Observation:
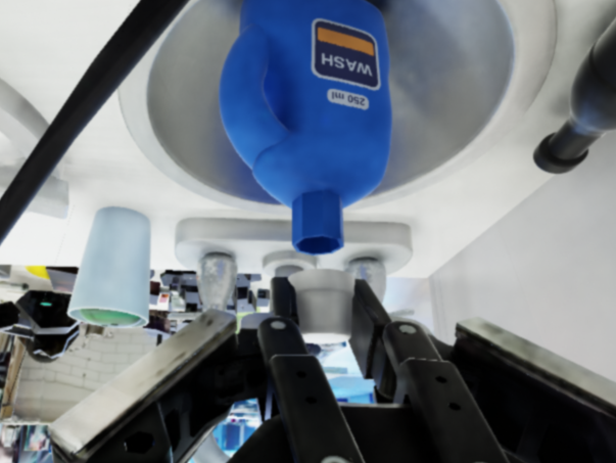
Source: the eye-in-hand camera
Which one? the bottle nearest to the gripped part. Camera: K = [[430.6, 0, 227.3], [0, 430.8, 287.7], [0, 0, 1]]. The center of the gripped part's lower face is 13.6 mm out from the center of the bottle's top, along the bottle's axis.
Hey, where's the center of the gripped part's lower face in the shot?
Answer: (320, 279)
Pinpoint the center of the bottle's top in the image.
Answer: (317, 245)
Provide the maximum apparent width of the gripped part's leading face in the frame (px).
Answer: 68
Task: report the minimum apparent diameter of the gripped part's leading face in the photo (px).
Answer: 22
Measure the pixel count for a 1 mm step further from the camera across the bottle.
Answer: 1.1
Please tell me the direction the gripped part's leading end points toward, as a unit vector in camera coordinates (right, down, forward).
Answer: [0.05, -0.95, 0.31]
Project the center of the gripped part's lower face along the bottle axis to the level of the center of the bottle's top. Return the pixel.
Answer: (319, 247)
